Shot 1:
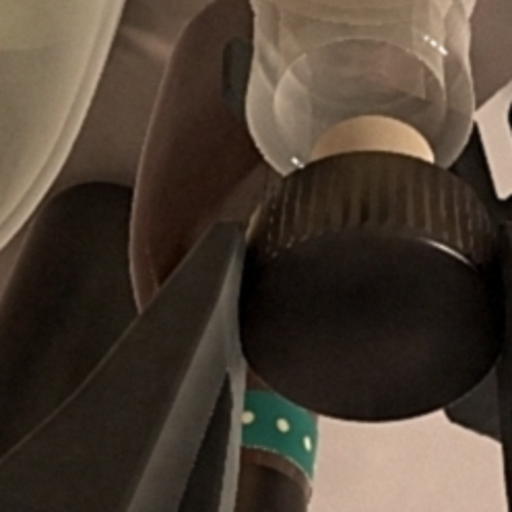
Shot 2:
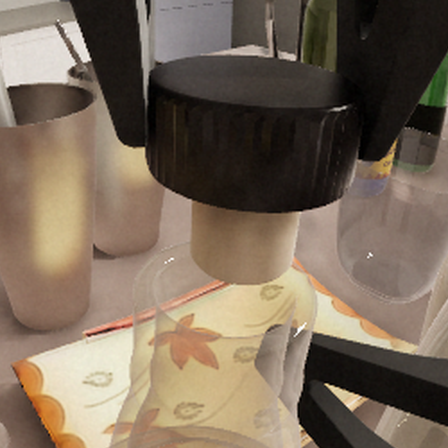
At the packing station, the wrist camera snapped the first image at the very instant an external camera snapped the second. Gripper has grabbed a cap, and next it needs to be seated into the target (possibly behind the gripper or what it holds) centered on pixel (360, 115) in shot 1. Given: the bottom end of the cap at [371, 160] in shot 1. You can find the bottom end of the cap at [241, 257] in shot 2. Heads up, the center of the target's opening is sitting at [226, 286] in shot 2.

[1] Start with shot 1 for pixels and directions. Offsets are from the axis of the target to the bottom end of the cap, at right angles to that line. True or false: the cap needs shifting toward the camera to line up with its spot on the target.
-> True
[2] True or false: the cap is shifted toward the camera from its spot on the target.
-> False
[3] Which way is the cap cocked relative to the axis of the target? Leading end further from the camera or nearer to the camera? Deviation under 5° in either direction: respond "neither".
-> neither
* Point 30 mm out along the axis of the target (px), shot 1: [357, 292]
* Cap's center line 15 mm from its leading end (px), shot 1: [371, 247]
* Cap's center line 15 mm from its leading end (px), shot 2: [249, 164]
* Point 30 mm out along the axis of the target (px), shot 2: [241, 103]
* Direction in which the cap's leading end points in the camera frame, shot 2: [0.05, 0.80, 0.60]
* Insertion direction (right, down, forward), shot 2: [0.05, 0.79, 0.61]
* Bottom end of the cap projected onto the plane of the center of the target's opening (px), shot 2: [236, 294]
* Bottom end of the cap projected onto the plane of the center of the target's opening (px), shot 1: [371, 126]
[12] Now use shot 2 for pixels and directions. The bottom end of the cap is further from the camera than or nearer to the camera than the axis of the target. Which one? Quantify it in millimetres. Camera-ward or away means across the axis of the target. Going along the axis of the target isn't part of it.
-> 1.6 mm nearer
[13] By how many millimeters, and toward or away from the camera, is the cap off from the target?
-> 1.6 mm toward the camera.
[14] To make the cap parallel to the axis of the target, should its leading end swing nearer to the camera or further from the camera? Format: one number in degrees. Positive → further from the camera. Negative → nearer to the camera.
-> 1
